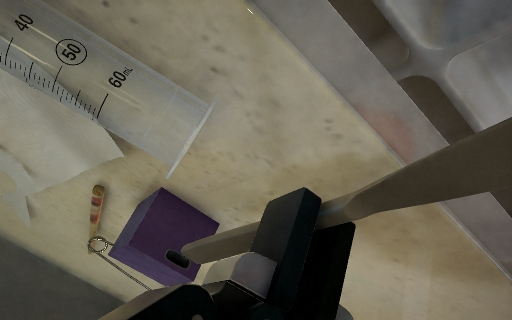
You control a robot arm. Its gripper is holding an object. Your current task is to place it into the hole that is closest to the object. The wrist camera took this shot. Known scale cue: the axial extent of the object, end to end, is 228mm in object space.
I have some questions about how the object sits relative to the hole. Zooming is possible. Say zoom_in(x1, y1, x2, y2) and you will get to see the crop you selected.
zoom_in(110, 190, 240, 320)
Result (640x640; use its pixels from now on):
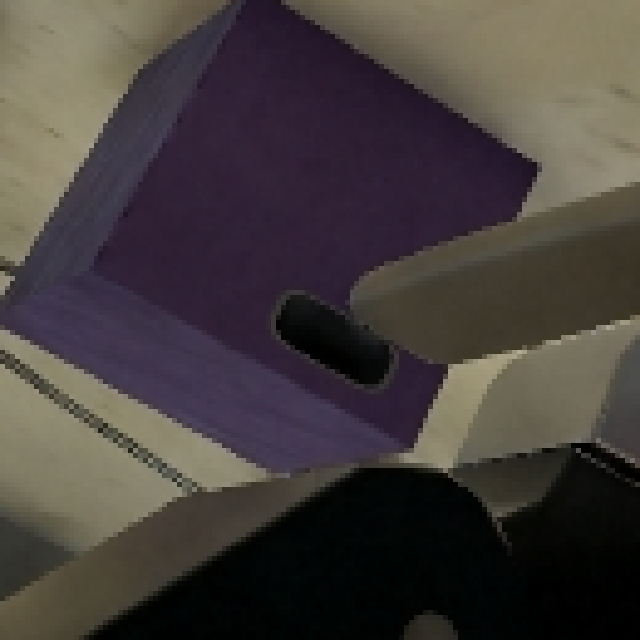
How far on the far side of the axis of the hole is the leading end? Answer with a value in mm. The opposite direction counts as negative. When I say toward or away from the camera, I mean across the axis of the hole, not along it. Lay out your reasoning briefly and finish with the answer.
Leading end at (397,323), hole at (334,341)
Gap along the axis ≈ 30.7 mm
Pushed straight in, it lands at (293,353)
Its miss has a component of 43.5 px to the near side
Scale that way ≈ 7.88 px/mm
Offset = 43.5 / 7.88 = 5.5 mm
Answer: -5.5
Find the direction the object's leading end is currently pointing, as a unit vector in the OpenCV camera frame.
[-0.54, 0.32, 0.78]
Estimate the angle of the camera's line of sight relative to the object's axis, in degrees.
25
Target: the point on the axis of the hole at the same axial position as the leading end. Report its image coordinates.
(442,309)
